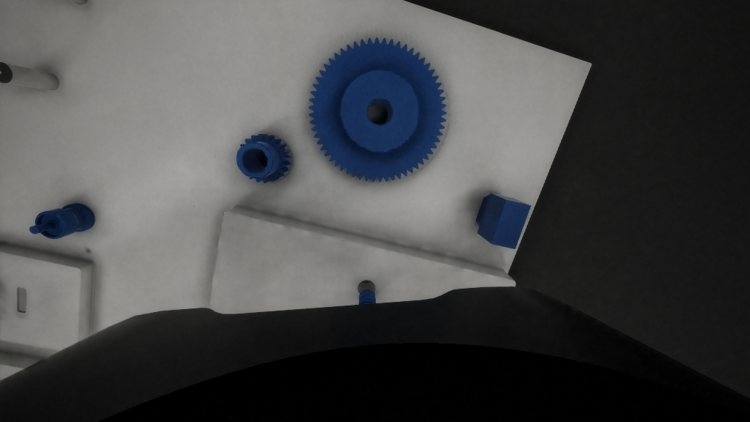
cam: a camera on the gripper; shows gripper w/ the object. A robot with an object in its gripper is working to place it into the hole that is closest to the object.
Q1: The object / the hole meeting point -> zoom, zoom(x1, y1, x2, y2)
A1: zoom(320, 250, 420, 350)
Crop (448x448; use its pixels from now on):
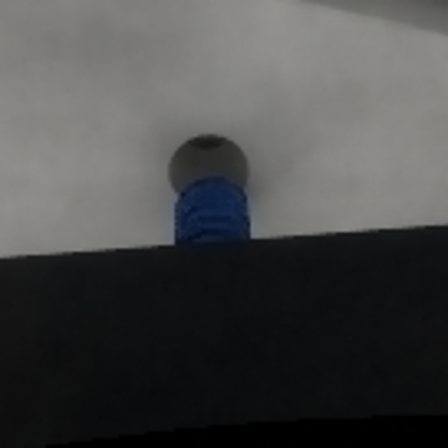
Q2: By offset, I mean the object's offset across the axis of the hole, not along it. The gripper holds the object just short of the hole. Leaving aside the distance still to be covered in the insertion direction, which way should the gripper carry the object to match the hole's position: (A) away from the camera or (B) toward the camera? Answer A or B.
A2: B
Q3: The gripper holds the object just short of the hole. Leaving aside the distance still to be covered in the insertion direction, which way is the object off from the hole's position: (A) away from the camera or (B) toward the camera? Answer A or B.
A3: A
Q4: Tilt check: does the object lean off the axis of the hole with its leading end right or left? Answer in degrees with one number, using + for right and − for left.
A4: 0
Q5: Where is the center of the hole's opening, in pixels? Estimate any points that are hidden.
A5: [208, 172]
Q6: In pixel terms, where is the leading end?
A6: [211, 206]
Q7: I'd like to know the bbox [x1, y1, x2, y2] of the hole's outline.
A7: [169, 136, 248, 207]
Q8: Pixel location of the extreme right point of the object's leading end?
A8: [248, 204]
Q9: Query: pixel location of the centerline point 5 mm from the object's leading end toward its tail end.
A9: [212, 231]
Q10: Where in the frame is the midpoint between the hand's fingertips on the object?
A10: [199, 292]
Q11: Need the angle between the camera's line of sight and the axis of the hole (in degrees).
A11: 29
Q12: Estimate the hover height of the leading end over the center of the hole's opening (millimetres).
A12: 3.1
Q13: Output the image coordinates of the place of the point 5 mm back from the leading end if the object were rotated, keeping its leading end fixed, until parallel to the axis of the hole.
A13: [212, 230]
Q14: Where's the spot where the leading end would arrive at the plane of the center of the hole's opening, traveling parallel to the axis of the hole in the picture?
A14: [211, 192]
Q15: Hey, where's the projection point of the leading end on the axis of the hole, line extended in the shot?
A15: [209, 185]
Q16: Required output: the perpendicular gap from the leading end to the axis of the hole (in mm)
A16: 2.6
